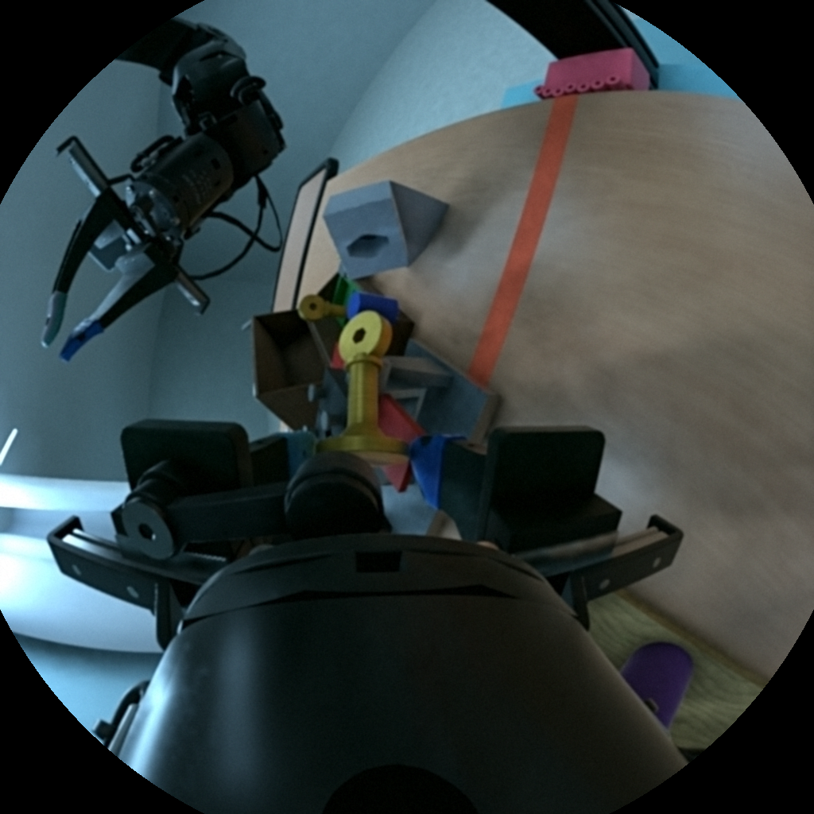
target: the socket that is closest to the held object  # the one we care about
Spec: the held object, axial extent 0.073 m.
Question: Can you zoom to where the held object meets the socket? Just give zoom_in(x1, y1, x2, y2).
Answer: zoom_in(140, 100, 510, 470)
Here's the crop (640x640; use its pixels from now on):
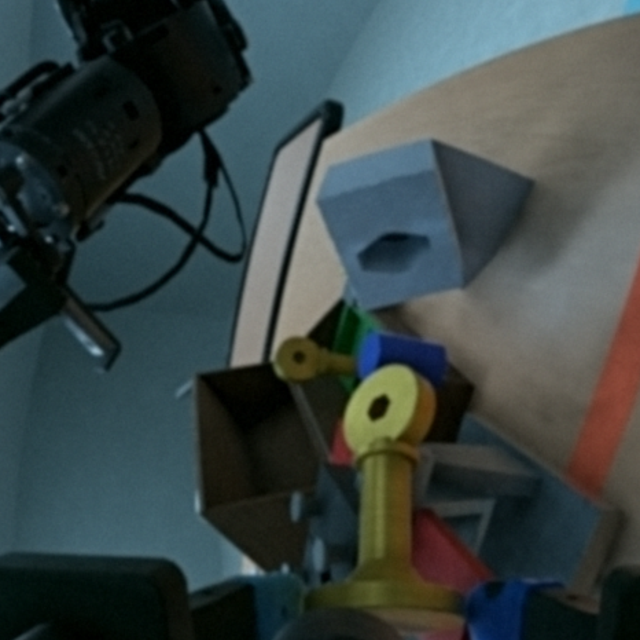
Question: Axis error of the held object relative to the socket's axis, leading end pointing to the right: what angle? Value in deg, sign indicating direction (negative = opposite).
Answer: +1
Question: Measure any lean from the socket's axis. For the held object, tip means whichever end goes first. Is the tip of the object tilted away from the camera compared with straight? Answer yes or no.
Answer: no
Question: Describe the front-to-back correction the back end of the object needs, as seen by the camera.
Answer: Leaning toward the camera
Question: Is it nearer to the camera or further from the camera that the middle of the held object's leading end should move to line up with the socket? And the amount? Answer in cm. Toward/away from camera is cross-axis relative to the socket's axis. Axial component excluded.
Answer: 0.00 cm
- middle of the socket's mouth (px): (394, 253)
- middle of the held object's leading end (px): (389, 373)
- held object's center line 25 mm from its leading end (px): (386, 447)
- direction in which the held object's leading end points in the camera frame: [-0.04, -0.94, 0.33]
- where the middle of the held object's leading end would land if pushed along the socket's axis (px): (393, 253)
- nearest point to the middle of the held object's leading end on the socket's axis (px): (390, 373)
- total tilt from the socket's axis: 13°
